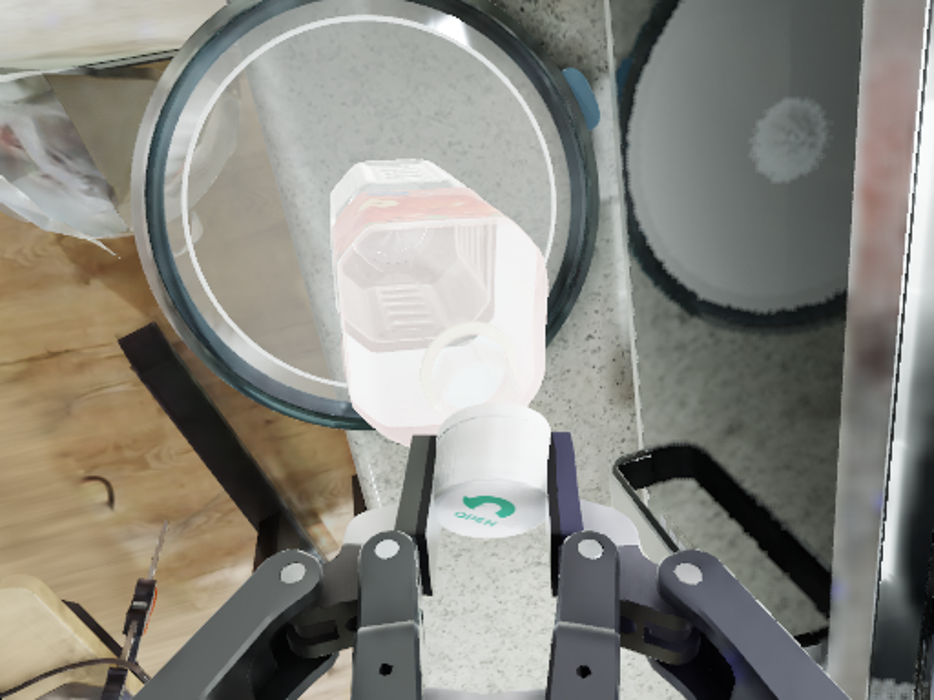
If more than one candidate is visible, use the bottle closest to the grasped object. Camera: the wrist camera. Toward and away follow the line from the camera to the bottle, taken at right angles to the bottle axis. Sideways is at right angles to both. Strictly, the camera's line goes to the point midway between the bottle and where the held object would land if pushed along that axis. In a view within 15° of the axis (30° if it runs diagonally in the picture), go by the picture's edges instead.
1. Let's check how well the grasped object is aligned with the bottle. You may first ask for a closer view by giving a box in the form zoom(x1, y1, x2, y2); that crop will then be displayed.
zoom(360, 240, 610, 490)
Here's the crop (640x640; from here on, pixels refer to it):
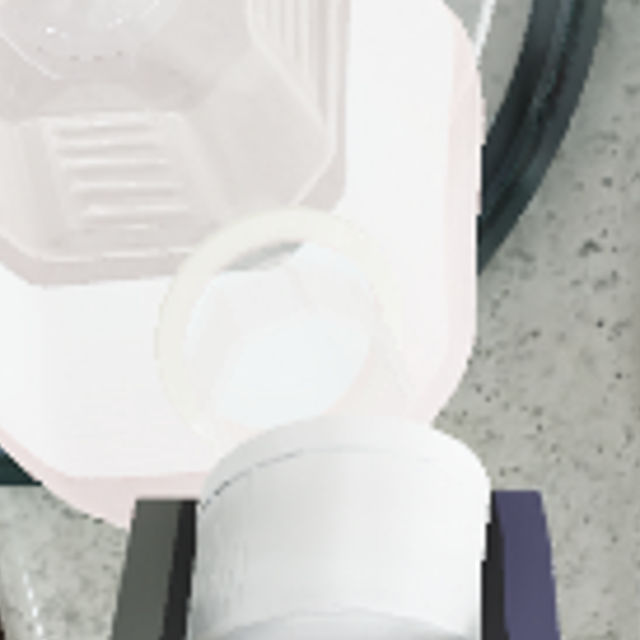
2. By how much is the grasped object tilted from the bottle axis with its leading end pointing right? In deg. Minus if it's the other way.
21
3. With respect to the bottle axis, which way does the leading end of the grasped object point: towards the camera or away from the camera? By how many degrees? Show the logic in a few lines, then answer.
Leading end at (344, 501)
10 mm back along its center line: (343, 581)
If it were straight, that would be at (366, 547)
The difference has a component of 27.0 px away from the camera
At about 8.4 px/mm, that's 27.0 / 8.4 = 3.2 mm
Its rear end leans asin(3.2 / 10) = 19° that way, so its leading end points towards the camera
Answer: towards, 19 deg
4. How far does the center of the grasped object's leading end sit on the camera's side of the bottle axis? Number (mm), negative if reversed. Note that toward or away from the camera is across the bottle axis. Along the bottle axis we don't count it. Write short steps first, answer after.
Leading end at (344, 501), bottle at (311, 408)
Gap along the axis ≈ 16.7 mm
Pushed straight on, it lands at (311, 432)
Its miss has a component of 21.8 px away from the camera
Scale that way ≈ 7.73 px/mm
Offset = 21.8 / 7.73 = 2.8 mm
Answer: -2.8
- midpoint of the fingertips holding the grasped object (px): (342, 559)
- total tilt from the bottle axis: 29 deg
